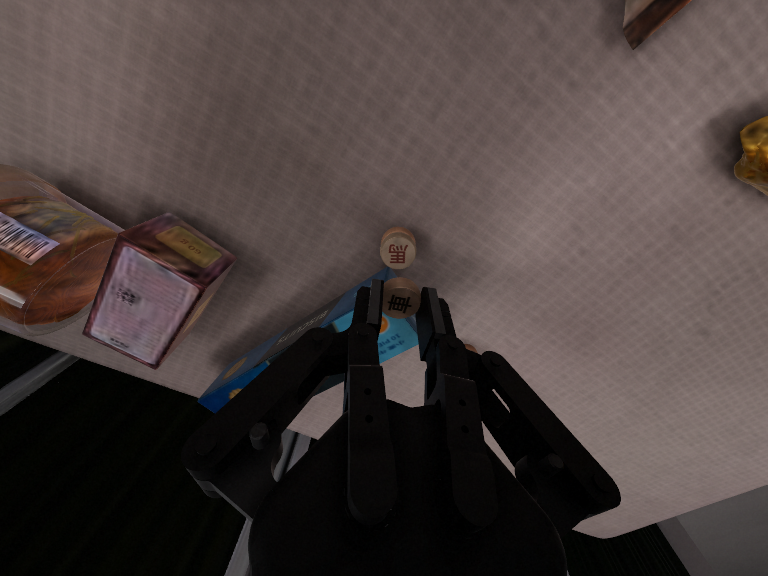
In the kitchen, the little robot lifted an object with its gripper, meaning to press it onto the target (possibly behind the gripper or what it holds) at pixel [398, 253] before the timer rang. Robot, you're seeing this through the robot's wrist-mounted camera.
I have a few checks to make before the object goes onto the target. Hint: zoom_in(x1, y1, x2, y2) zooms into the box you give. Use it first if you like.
zoom_in(320, 190, 460, 330)
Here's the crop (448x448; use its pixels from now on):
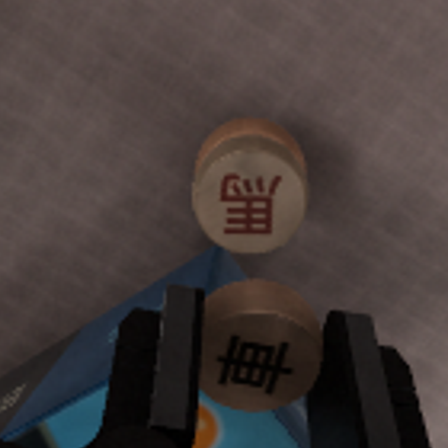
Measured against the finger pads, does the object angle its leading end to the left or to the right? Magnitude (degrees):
0°
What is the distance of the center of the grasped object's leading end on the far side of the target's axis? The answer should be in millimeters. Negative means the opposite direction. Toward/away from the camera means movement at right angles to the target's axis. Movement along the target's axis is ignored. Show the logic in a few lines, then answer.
Leading end at (254, 329), target at (250, 204)
Gap along the axis ≈ 30.1 mm
Pushed straight on, it lands at (251, 258)
Its miss has a component of 54.1 px further from the camera
Scale that way ≈ 4.19 px/mm
Offset = 54.1 / 4.19 = 12.9 mm
Answer: 12.9
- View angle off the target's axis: 23°
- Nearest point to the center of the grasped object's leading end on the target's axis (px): (253, 269)
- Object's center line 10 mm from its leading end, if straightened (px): (255, 358)
